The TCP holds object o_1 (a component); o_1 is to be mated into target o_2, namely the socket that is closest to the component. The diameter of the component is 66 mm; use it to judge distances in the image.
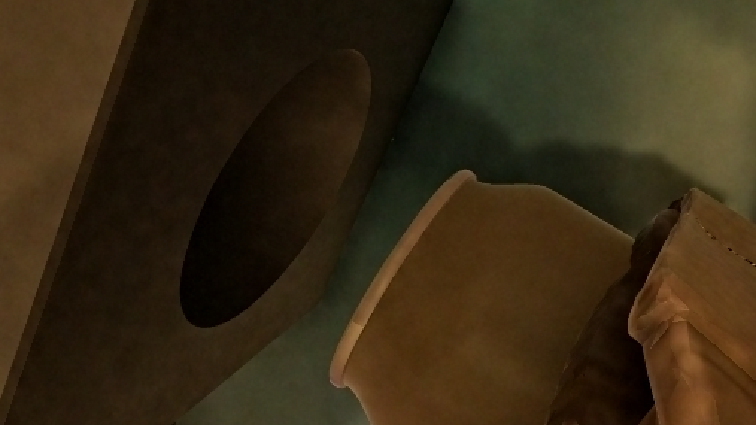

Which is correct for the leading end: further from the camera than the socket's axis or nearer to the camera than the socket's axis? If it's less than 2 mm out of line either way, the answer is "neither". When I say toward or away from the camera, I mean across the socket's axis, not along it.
Further

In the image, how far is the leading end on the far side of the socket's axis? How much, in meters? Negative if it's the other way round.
+0.003

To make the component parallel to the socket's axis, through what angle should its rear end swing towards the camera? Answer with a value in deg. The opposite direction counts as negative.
-1

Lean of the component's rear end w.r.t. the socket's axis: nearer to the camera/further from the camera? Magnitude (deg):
1 degree nearer

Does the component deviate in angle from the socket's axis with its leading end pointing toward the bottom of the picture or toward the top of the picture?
Up

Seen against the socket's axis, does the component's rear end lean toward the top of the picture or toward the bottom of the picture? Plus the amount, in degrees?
4 degrees down

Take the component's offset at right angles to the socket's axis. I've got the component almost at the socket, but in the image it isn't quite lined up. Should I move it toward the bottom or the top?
top
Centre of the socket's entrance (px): [291, 188]
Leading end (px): [402, 271]
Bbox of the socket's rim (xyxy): [180, 49, 371, 326]
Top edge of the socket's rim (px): [366, 61]
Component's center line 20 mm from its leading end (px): [479, 316]
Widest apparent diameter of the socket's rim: 317 px
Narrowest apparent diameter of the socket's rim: 111 px
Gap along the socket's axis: 0.030 m
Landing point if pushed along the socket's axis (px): [282, 212]
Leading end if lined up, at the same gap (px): [412, 248]
